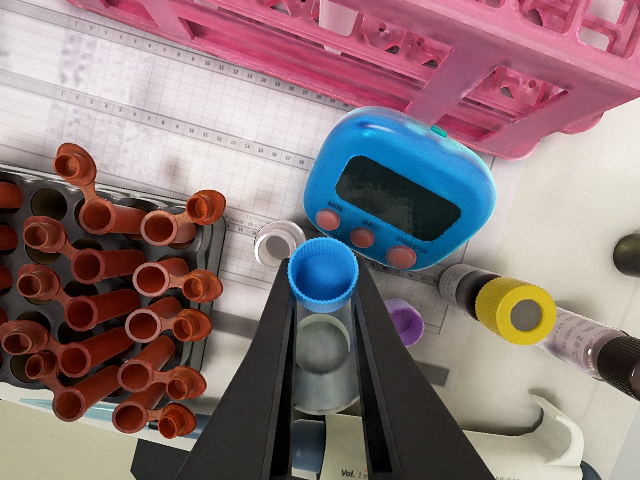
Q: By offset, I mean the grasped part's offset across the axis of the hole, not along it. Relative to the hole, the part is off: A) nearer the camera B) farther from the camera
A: B

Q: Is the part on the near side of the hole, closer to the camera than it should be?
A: No

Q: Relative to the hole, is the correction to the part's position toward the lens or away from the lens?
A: Toward the lens

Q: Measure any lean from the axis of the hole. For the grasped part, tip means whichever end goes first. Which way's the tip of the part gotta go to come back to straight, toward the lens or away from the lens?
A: Toward

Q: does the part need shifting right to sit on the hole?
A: no
